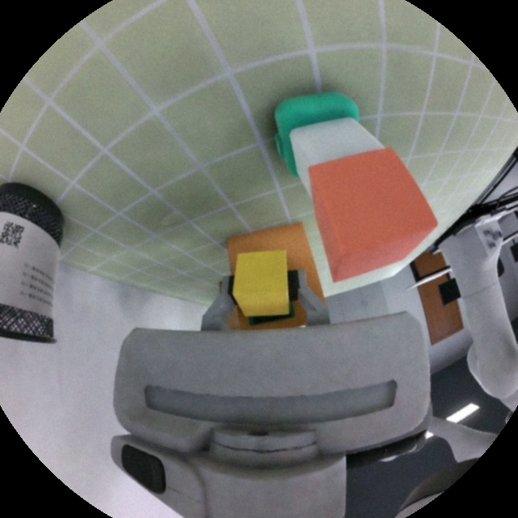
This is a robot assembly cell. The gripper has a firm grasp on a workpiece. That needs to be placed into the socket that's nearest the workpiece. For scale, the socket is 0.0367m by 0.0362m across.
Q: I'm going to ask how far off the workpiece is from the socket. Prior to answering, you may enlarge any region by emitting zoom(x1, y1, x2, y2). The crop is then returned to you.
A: zoom(220, 250, 320, 350)
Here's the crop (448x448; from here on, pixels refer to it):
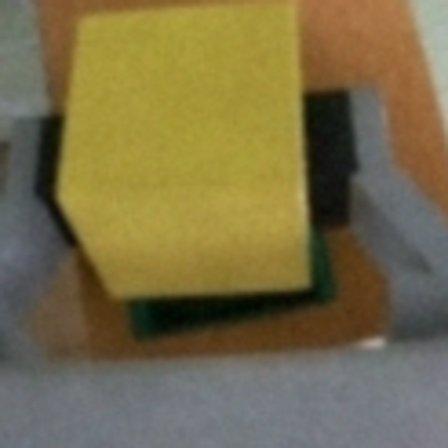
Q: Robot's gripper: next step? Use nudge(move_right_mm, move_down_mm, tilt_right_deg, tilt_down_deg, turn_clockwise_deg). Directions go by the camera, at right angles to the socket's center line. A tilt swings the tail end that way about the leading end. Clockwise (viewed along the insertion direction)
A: nudge(0.1, 0.0, 3, 17, -10)
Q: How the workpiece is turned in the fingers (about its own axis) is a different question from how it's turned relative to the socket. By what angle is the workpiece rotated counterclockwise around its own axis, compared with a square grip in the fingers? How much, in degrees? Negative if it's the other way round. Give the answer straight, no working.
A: -1.5
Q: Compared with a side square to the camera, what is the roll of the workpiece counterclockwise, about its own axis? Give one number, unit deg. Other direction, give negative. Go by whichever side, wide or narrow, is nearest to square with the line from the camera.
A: -12.6
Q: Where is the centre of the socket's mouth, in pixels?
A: (217, 224)
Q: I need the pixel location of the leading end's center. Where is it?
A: (210, 207)
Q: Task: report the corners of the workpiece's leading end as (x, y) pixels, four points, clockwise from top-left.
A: (120, 132), (303, 121), (312, 291), (109, 299)
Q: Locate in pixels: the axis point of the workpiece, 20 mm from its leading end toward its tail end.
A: (195, 148)
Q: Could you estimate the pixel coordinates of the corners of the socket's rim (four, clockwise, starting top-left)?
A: (109, 155), (289, 117), (330, 295), (140, 333)
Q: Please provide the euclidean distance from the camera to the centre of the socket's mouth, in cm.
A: 18.0 cm
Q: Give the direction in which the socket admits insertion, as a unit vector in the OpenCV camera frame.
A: [0.10, 0.36, 0.93]
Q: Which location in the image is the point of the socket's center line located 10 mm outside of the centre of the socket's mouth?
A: (214, 215)
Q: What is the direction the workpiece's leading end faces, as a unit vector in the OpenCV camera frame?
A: [0.15, 0.61, 0.78]
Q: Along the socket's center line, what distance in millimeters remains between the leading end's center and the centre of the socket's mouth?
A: Hard to tell from nearly end-on: roughly 5 to 24 mm. A look from the side would help.
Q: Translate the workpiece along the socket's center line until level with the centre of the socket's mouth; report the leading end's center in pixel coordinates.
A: (216, 224)
